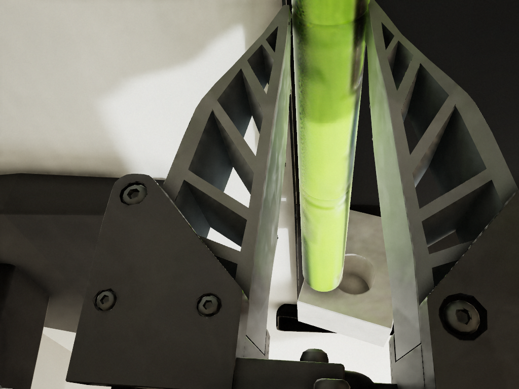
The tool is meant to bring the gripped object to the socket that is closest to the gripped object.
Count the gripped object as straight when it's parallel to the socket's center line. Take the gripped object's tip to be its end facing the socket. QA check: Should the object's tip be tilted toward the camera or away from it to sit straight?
The tip should be tilted 4° away from the camera.

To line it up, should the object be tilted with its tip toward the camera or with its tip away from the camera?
Tilt it 4° with its tip away from the camera.

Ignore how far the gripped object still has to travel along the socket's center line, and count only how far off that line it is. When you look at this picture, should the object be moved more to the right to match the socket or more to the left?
right

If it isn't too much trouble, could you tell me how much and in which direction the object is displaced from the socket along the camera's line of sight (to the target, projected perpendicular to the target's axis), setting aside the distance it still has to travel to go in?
4.8 mm toward the camera
